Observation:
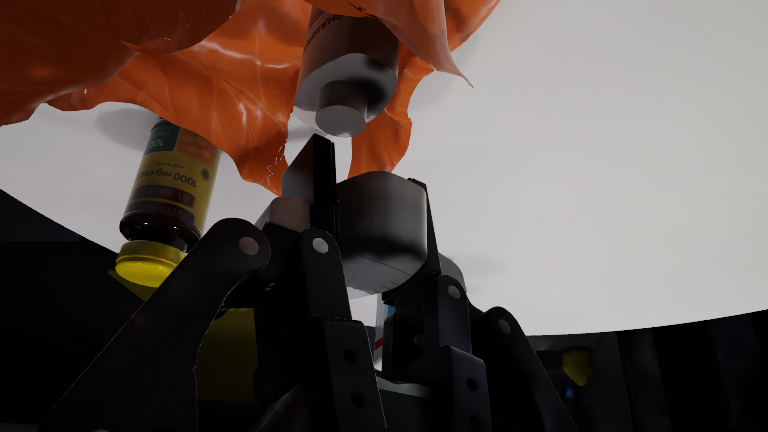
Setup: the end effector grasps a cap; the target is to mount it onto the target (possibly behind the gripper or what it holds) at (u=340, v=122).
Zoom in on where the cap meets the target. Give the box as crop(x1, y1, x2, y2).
crop(240, 0, 570, 330)
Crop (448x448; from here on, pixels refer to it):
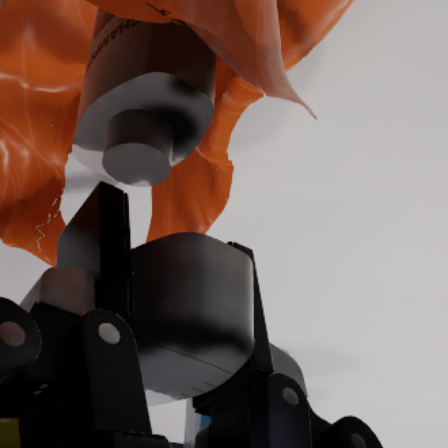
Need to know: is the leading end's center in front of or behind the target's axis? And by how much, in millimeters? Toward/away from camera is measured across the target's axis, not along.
in front, 7.0 mm
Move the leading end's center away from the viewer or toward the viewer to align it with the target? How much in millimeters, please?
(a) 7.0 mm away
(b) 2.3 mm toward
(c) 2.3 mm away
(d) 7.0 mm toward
a
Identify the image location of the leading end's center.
[163, 287]
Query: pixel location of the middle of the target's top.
[136, 166]
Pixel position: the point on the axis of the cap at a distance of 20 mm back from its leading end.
[159, 366]
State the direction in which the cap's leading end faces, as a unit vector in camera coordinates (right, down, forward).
[0.03, -0.86, 0.52]
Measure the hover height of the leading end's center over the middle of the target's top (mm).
39.5 mm
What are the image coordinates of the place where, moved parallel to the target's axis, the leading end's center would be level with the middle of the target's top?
[174, 152]
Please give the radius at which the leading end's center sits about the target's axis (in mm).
11.7 mm
